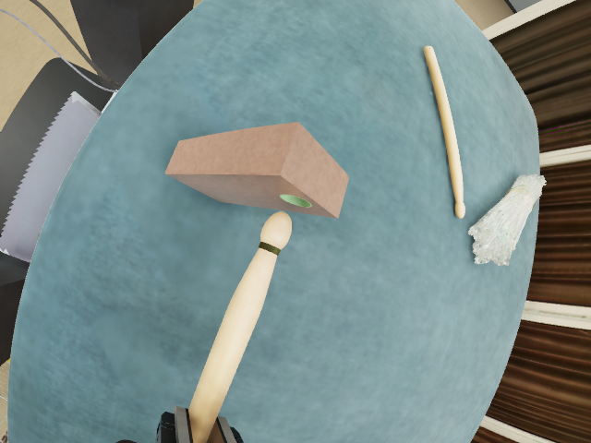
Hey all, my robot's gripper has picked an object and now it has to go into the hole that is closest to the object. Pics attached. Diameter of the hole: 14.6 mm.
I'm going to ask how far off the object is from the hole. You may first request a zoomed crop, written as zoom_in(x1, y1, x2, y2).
zoom_in(200, 120, 360, 280)
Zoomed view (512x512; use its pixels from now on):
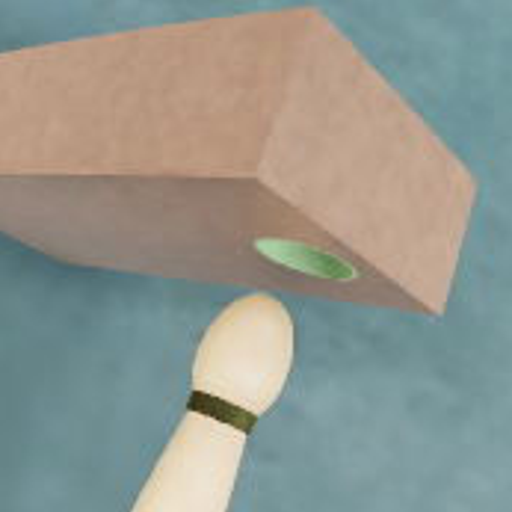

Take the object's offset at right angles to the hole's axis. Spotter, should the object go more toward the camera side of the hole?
Yes

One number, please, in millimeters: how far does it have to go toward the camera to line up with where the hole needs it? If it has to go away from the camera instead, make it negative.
+8.4 mm

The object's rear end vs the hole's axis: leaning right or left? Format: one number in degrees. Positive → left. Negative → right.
5

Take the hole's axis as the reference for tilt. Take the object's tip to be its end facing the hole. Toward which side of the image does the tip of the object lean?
Right
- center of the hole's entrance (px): (305, 259)
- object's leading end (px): (270, 297)
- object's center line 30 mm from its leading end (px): (194, 478)
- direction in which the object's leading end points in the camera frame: [0.37, -0.90, 0.21]

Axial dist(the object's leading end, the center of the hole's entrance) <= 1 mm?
no
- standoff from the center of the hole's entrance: 5.3 mm
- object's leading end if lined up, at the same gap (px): (294, 293)
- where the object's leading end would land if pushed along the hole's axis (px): (280, 265)
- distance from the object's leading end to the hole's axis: 9.1 mm
